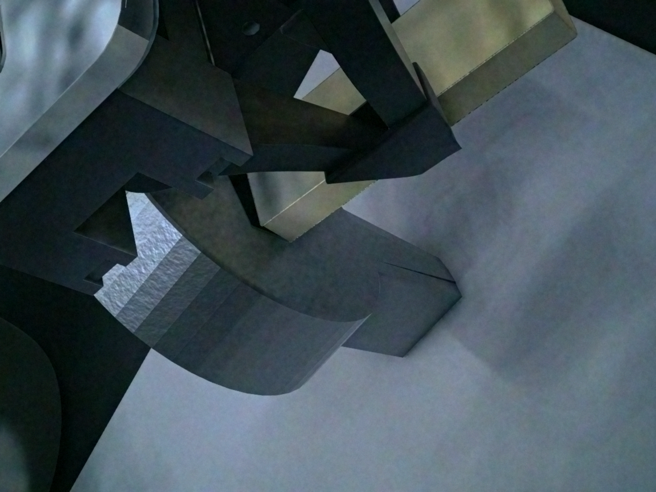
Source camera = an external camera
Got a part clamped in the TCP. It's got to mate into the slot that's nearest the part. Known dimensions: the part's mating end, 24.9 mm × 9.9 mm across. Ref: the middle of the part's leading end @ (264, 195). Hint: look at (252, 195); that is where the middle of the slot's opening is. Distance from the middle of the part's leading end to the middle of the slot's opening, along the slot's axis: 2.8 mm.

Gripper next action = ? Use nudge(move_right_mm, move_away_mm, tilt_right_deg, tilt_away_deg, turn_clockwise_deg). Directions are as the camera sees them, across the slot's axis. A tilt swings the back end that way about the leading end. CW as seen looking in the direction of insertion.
nudge(-2.2, 2.5, -11, 2, -1)

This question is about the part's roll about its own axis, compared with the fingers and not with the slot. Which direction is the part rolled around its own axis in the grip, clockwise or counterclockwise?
Clockwise
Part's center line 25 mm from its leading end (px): (347, 132)
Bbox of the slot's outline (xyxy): [217, 152, 288, 239]
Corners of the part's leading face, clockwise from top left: (239, 148), (267, 166), (289, 244), (260, 227)
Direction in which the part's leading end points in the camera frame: [-0.75, 0.54, 0.38]
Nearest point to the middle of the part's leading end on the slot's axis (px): (259, 186)
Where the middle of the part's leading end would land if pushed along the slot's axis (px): (256, 204)
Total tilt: 11°
